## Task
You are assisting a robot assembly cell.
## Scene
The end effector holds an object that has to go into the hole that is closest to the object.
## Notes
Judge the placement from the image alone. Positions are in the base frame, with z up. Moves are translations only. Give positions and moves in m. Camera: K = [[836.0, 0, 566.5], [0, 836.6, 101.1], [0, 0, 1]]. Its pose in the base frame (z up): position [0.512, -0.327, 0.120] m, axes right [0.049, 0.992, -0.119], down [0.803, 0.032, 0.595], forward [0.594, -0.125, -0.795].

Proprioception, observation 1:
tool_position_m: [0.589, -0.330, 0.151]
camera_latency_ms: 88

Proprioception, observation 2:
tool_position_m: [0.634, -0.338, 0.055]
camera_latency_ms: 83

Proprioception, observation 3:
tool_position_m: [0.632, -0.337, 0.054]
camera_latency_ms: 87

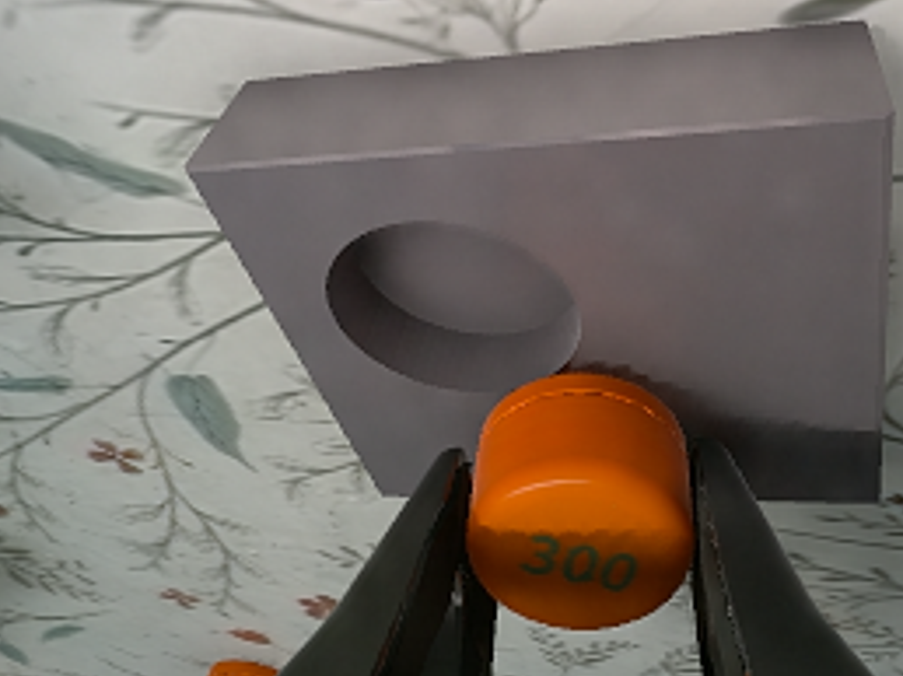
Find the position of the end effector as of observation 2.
[0.634, -0.338, 0.055]

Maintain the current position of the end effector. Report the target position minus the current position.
[0.000, 0.000, 0.000]

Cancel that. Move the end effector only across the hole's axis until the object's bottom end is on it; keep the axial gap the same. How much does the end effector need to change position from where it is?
[-0.022, -0.018, 0.000]
